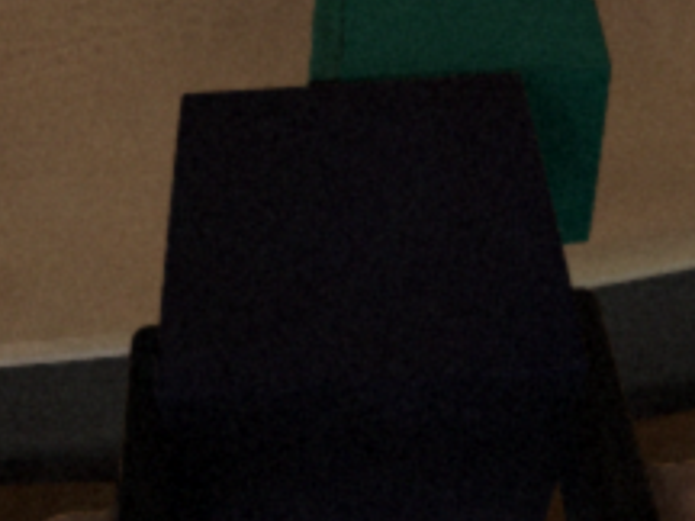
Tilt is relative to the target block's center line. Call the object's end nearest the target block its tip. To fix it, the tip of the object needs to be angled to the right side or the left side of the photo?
It needs to be angled to the right side.

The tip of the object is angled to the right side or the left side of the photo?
It is angled to the left side.

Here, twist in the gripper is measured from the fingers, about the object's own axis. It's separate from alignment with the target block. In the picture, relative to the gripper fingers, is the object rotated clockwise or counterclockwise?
It's rotated clockwise.

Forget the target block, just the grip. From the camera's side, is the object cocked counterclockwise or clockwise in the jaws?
clockwise

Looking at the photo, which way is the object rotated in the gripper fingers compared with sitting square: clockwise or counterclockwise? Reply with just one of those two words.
clockwise

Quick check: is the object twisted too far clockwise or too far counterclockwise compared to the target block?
clockwise

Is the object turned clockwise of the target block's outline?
Yes.

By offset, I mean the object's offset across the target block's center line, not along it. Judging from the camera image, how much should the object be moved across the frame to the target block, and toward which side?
17 mm toward the right

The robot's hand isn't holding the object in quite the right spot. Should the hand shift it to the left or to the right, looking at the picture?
It should shift it to the right.

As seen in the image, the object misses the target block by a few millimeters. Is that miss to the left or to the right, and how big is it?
To the left, 17 mm
